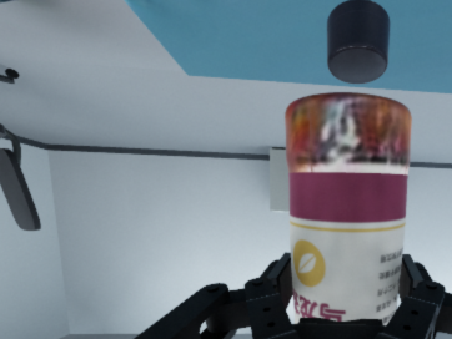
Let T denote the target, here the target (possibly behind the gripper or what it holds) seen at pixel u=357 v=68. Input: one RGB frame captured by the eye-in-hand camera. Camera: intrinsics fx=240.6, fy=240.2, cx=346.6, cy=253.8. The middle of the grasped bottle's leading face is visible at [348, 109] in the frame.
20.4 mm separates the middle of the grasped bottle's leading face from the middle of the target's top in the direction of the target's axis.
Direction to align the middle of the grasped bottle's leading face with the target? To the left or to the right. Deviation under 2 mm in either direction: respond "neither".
right

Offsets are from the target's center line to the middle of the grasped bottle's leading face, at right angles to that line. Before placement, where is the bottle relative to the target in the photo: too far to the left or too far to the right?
It's too far to the left.

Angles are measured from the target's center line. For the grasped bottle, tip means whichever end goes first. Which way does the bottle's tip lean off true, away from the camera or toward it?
Toward

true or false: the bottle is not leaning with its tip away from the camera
true

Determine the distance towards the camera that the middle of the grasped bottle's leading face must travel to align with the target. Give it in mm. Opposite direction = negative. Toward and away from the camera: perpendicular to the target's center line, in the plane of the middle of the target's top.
-1.7

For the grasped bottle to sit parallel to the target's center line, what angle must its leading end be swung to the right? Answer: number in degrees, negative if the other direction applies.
1
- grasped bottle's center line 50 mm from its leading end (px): [346, 209]
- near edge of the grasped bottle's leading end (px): [347, 87]
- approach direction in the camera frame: [0.03, -0.99, -0.13]
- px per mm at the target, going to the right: 2.0
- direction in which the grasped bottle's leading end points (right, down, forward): [0.02, -0.96, -0.29]
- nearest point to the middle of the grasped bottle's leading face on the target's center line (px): [355, 111]
